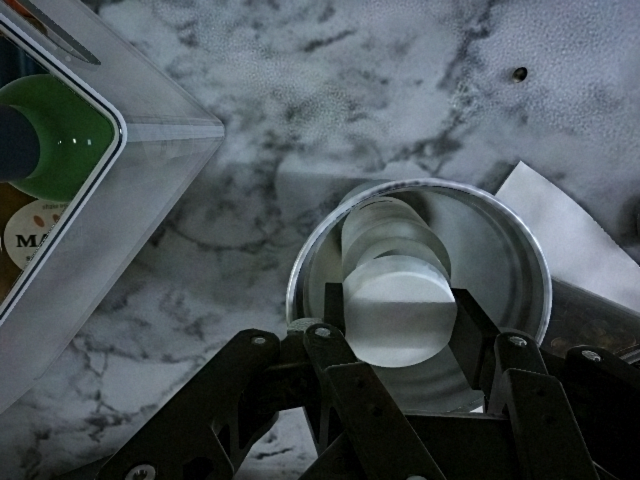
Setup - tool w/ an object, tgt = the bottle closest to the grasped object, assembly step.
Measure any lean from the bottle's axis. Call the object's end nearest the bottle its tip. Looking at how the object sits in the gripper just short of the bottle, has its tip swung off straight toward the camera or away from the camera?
Its tip has swung 11.8° toward the camera.
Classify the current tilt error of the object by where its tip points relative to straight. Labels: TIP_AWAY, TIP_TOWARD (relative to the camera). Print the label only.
TIP_TOWARD
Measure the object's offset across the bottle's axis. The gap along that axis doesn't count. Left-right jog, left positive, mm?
-5 mm
